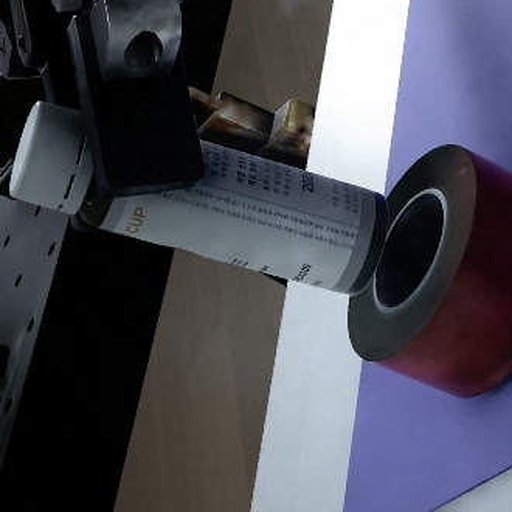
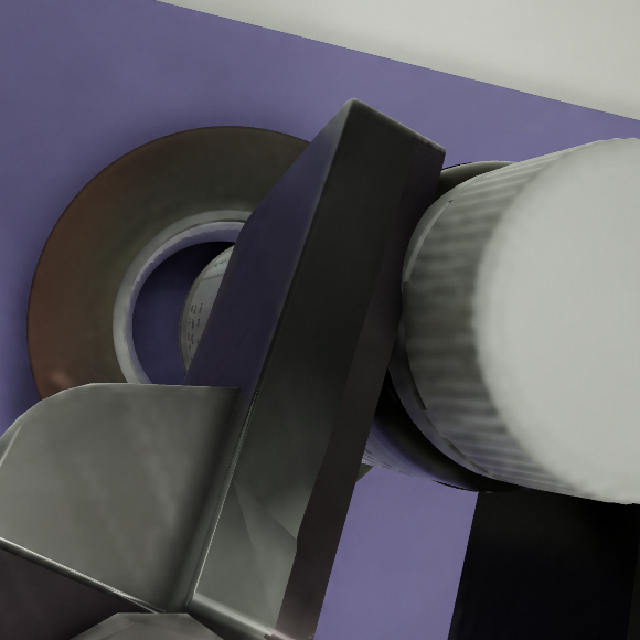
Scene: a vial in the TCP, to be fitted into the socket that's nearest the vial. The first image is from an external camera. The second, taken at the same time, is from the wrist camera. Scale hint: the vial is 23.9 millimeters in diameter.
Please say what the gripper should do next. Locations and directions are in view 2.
Swing the vial's back end 10° left, pivoting on its leading end. Shift the vial 4.5 mm left and 1.4 mm up in the image. Then guide it straight in.
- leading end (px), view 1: (370, 245)
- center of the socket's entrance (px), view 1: (409, 250)
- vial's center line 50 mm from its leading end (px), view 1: (153, 184)
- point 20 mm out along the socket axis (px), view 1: (332, 216)
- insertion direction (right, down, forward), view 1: [0.82, 0.37, 0.45]
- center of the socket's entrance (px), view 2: (230, 325)
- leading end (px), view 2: (271, 335)
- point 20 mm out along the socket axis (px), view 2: (242, 321)
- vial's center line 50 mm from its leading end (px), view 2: (442, 328)
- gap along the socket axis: 7.2 mm
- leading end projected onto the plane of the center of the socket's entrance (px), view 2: (265, 336)
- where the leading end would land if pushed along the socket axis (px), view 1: (398, 257)
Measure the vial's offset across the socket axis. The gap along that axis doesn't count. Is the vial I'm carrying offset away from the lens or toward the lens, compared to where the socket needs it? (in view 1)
It's offset away from the lens.
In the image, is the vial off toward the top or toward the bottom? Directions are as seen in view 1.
Bottom
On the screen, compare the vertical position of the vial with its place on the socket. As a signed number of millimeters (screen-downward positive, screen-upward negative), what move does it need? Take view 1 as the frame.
-2.4 mm
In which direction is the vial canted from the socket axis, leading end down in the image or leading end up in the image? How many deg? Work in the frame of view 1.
up, 7°
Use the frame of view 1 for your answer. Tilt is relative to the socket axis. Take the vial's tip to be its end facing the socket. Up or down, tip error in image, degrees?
Up 7°
